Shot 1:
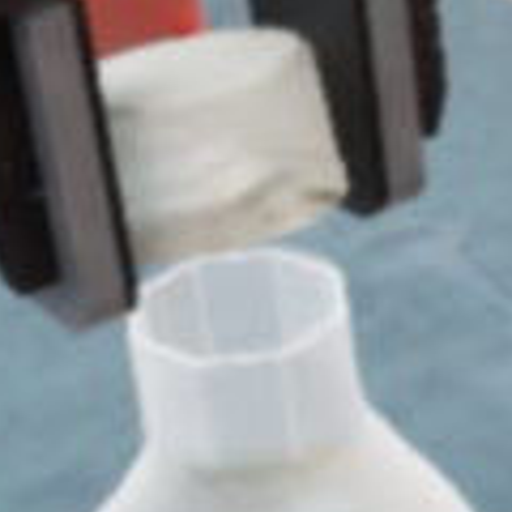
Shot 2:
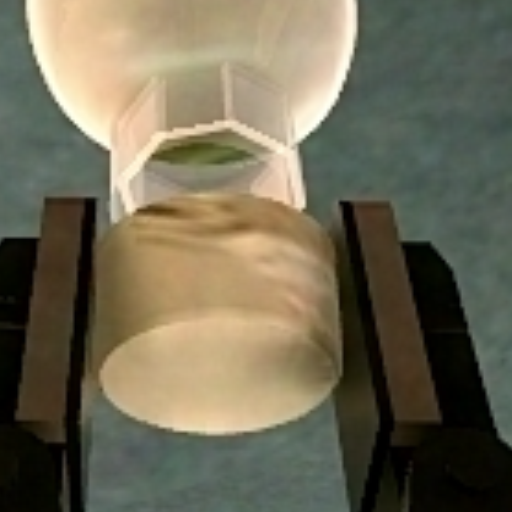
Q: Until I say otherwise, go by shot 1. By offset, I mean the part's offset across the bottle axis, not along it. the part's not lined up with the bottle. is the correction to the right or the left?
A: to the right
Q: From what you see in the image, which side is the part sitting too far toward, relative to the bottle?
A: The left
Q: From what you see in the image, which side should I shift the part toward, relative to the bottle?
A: The right
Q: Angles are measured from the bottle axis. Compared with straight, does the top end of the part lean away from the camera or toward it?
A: away
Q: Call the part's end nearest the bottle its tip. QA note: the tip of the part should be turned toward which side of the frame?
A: Left
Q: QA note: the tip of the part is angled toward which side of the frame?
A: Right
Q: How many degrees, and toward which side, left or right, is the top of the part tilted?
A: 4.3 degrees, left
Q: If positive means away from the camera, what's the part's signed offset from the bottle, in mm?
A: +2.5 mm
